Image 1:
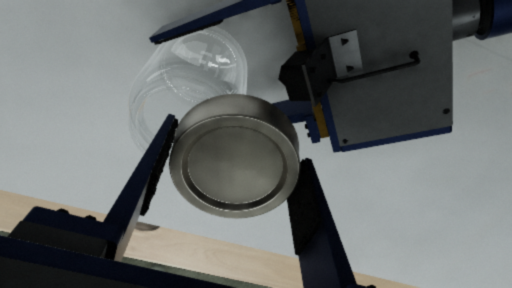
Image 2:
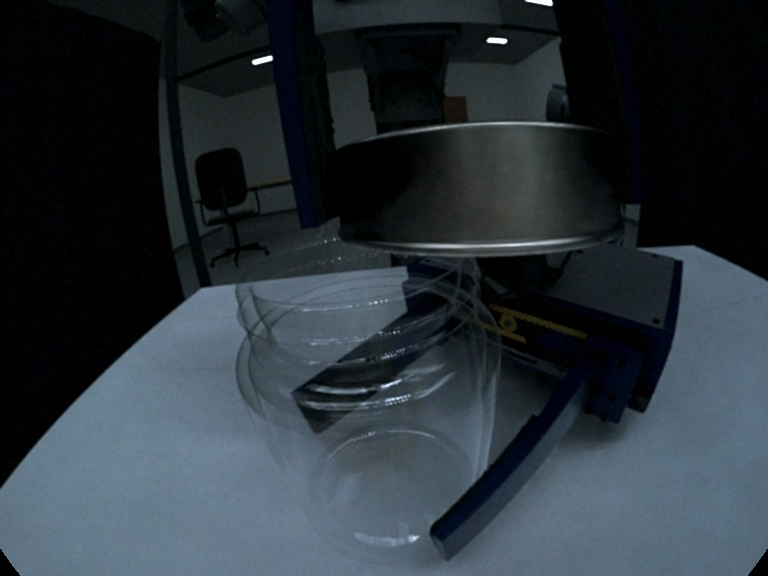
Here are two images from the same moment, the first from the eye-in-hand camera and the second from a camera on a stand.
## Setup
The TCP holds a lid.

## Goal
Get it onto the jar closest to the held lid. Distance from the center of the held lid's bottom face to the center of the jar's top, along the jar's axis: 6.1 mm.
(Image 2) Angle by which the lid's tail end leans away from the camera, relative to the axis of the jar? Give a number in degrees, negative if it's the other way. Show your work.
If it were straight, the lid would be seen about 79° from end-on
It's seen about 81° from end-on
Its tail end leans 81 - 79 = 2° away from the camera, so its leading end points toward the camera
So: 2
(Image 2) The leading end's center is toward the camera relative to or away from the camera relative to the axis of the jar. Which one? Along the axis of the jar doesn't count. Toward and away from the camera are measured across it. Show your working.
Image 2: leading end at (480, 218), jar at (353, 255)
Image 1: leading end at (236, 150), jar at (180, 132)
Let g be the gap along the axis, d the offset away from image 2's camera, and s the offset to the right in image 2
s ≈ 33.4 mm
In image 2 it looks 5.4 mm out along the axis: 0.96 g + 0.26 d - 0.06 s = 5.4
In image 1 it looks 0.4 mm out along the axis: 0.56 g - 0.82 d + 0.05 s = 0.4
Solving: g = 6.2 mm, d = 5.8 mm
So: Away
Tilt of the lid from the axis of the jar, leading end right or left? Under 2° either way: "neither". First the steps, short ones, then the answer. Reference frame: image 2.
Leading end at (480, 218)
20 mm back along its center line: (474, 141)
If it were straight, that would be at (476, 141)
The difference has a component of 1.4 px left
At about 3.86 px/mm, that's 1.4 / 3.86 = 0.4 mm
Its tail end leans asin(0.4 / 20) = 1° that way, so its leading end points right
So: neither
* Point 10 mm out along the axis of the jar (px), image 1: (177, 142)
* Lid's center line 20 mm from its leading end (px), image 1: (235, 171)
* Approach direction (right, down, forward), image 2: [0.10, 0.92, 0.37]
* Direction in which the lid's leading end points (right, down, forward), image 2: [0.12, 0.93, 0.35]
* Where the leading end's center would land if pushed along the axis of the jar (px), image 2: (481, 241)
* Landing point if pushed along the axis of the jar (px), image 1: (236, 145)
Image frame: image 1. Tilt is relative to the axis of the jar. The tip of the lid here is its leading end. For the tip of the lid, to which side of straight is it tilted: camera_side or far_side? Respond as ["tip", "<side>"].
["tip", "far_side"]
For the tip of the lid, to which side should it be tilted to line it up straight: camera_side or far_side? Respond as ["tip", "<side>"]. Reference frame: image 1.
["tip", "camera_side"]
